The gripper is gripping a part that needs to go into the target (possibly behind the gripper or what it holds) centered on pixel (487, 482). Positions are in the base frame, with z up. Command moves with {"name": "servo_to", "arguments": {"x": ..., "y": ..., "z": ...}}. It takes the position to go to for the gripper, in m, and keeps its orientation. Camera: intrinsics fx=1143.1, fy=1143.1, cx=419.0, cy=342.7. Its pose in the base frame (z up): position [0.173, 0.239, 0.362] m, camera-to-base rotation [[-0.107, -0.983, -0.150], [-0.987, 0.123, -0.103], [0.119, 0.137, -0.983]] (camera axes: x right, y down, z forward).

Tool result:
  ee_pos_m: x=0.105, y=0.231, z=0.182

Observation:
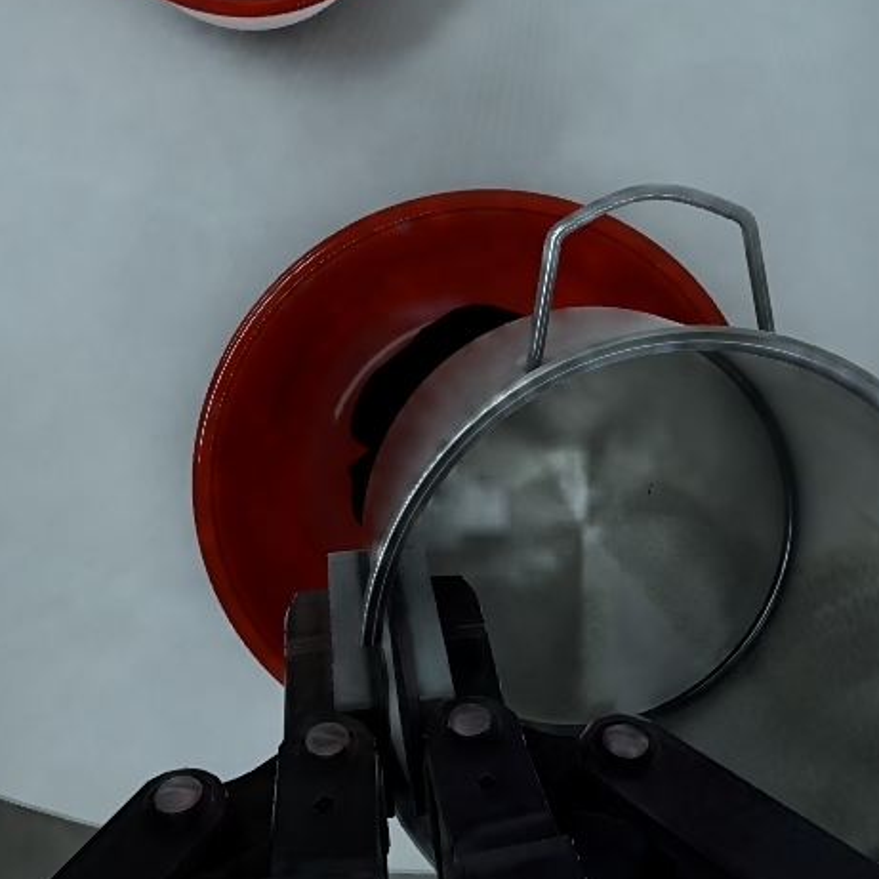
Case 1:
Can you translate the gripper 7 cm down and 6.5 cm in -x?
{"name": "servo_to", "arguments": {"x": 0.040, "y": 0.231, "z": 0.112}}
